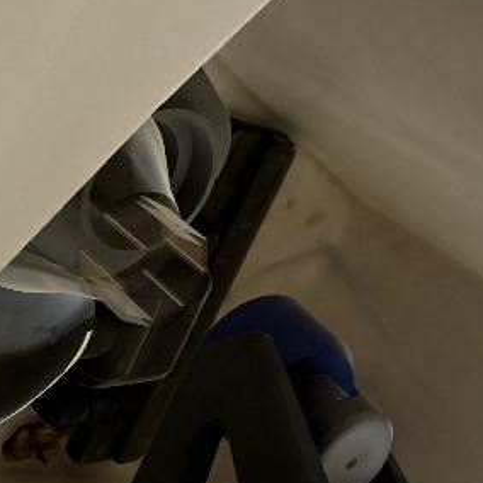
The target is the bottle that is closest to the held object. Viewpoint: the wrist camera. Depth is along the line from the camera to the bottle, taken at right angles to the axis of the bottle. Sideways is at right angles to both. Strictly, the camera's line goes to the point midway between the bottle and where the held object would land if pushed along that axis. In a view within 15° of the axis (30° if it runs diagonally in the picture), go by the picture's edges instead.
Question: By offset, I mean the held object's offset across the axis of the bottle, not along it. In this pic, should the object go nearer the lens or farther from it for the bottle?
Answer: Nearer
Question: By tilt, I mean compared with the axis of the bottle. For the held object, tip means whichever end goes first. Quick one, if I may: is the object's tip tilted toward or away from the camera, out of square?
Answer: Away
